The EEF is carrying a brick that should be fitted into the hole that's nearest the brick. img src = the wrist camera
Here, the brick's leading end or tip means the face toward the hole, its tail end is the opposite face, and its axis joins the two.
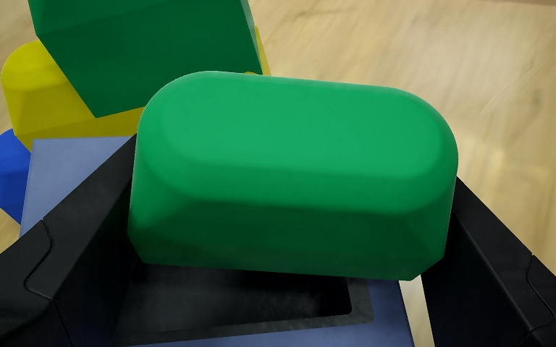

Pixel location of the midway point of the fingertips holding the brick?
[279, 160]
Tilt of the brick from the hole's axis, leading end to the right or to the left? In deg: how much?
Right, 1.1°
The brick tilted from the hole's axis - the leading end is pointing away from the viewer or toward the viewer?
Away
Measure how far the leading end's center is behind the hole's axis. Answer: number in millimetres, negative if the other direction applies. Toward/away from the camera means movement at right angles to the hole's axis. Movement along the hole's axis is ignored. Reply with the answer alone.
12.5
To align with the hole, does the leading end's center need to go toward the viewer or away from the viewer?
Toward
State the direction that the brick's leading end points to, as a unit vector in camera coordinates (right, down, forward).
[-0.09, 0.43, 0.90]
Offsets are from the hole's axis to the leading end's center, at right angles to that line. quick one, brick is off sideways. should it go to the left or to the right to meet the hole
to the left
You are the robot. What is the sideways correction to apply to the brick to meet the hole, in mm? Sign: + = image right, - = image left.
-14.4 mm
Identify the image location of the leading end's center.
[282, 209]
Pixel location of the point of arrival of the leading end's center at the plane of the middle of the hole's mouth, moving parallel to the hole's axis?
[278, 224]
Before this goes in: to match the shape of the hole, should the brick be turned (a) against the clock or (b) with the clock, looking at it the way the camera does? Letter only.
a
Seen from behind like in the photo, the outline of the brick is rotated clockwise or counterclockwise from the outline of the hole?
clockwise
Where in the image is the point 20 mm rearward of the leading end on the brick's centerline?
[291, 174]
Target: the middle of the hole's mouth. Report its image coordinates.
[214, 260]
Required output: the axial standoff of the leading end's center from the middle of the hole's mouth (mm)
9.1 mm
